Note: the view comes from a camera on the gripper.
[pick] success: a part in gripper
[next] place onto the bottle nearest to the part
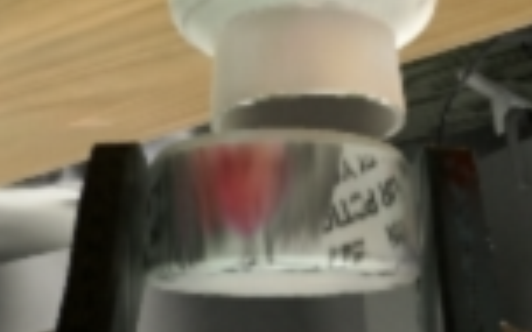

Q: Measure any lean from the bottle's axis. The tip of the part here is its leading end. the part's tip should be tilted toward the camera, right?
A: no
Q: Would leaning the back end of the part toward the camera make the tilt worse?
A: No
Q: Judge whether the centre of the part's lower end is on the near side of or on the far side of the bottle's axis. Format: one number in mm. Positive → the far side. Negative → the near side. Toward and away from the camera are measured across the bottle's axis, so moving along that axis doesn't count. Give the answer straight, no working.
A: -1.6
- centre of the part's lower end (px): [278, 156]
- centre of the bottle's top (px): [308, 126]
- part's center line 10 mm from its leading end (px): [278, 226]
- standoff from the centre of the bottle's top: 5.1 mm
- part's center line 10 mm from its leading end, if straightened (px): [280, 225]
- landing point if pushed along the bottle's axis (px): [278, 124]
